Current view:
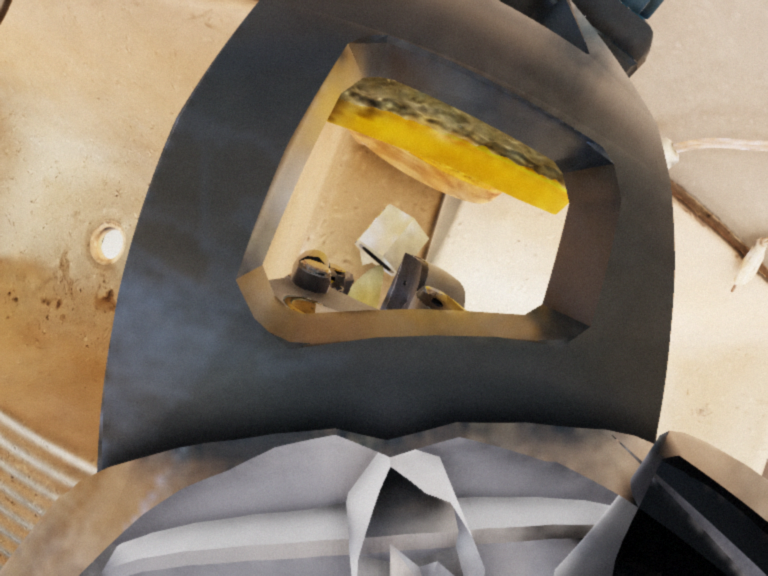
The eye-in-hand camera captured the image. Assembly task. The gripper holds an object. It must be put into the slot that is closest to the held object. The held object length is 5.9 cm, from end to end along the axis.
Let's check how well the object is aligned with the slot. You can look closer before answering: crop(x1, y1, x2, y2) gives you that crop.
crop(310, 220, 410, 320)
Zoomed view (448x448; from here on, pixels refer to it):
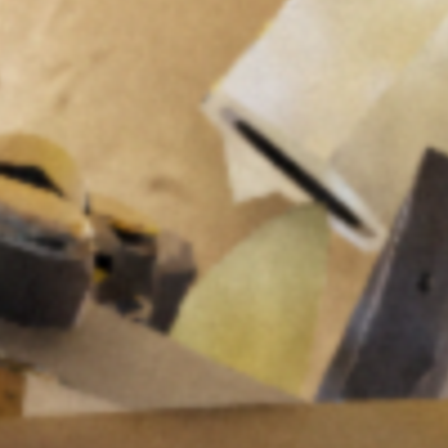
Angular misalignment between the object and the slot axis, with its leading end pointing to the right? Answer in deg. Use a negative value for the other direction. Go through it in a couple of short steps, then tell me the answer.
Leading end at (319, 201)
10 mm back along its center line: (276, 277)
If it were straight, that would be at (261, 272)
The difference has a component of 14.5 px to the right
At about 9.35 px/mm, that's 14.5 / 9.35 = 1.6 mm
Its rear end leans asin(1.6 / 10) = 9° that way, so its leading end points to the left
So: -9
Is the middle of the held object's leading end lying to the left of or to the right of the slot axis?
right
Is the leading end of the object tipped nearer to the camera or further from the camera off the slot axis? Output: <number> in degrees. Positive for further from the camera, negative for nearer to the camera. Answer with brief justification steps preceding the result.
If it were straight, the object would be seen about 79° from end-on
It's seen about 69° from end-on
Its rear end leans 79 - 69 = 10° nearer to the camera, so its leading end points further from the camera
So: 10
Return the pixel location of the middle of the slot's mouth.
(296, 174)
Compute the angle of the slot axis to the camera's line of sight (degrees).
78°
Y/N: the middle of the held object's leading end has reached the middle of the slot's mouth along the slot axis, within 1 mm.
yes
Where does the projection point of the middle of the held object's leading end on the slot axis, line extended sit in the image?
(294, 176)
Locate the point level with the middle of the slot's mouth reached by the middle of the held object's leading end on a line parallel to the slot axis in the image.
(321, 199)
